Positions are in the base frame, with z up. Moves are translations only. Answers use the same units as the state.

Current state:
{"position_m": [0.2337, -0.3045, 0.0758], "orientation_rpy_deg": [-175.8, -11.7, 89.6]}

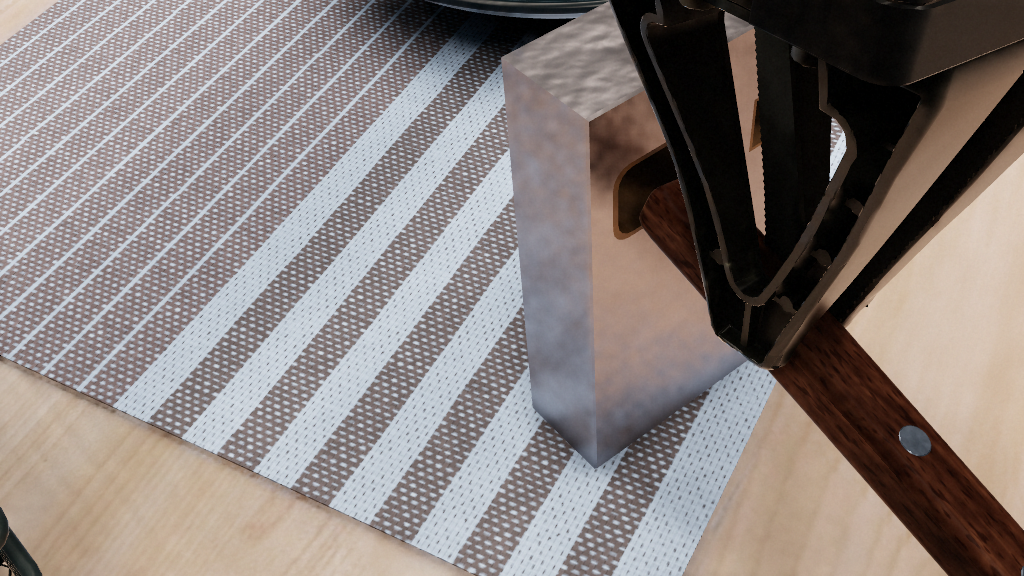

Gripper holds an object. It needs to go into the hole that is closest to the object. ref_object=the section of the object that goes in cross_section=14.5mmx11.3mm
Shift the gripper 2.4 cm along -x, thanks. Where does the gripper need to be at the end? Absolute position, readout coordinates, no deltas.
[0.2097, -0.3045, 0.0758]
